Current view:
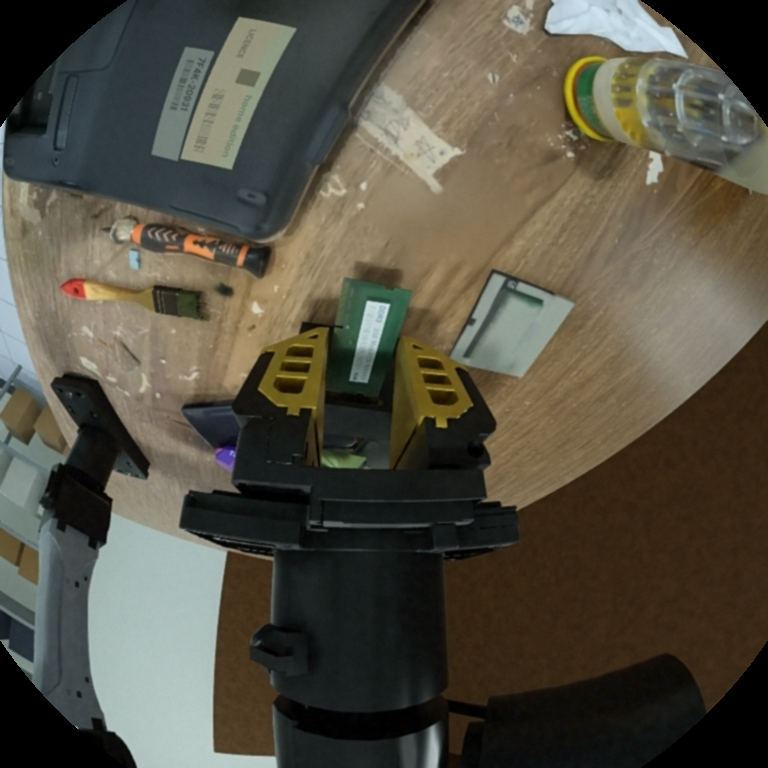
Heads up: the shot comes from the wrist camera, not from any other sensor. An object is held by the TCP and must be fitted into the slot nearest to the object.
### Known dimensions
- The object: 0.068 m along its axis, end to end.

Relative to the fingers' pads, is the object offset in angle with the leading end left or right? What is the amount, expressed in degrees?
left, 5°
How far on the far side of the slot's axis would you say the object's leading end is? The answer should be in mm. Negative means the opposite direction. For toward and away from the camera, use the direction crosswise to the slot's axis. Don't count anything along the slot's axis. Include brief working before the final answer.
Leading end at (351, 393), slot at (349, 398)
Gap along the axis ≈ 2.0 mm
Pushed straight in, it lands at (350, 395)
Its miss has a component of 2.3 px farther from the camera
Scale that way ≈ 1.33 px/mm
Offset = 2.3 / 1.33 = 1.7 mm
So: 1.7
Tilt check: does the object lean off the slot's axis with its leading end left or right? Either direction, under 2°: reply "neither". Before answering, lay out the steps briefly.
Leading end at (351, 393)
50 mm back along its center line: (369, 318)
If it were straight, that would be at (371, 321)
The difference has a component of 2.4 px left
At about 2.2 px/mm, that's 2.4 / 2.2 = 1.1 mm
Its back end leans asin(1.1 / 50) = 1° that way, so its leading end points right
So: neither
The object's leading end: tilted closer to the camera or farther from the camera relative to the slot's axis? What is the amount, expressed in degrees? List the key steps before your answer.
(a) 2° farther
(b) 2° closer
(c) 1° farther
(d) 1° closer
If it were straight, the object would be seen about 43° from end-on
It's seen about 45° from end-on
Its back end leans 45 - 43 = 2° farther from the camera, so its leading end points closer to the camera
So: b
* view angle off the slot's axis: 42°
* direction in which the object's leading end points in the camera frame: [-0.24, 0.70, 0.67]
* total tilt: 2°
